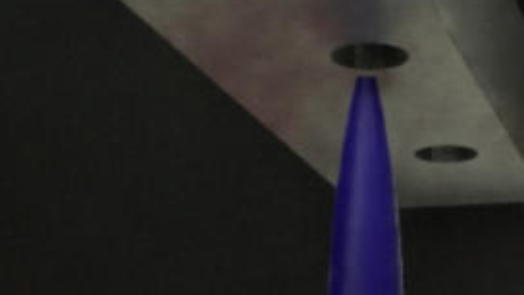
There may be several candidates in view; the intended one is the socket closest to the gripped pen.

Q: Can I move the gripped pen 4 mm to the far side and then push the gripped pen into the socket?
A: No. That move goes the wrong way. Tilt the gripped pen's tail end 14.9 deg to the near side, pivoting on its leading end. Move the gripped pen 4 mm to the near side. Then slide it straight in.
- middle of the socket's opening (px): [369, 56]
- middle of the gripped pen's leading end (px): [366, 76]
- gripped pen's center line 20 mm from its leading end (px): [365, 239]
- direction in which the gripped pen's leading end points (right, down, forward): [0.02, -0.99, 0.17]
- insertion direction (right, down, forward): [0.03, -0.91, 0.41]
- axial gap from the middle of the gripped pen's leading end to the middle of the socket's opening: 1 mm
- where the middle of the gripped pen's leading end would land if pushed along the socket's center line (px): [366, 66]
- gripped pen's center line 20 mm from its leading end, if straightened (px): [366, 235]
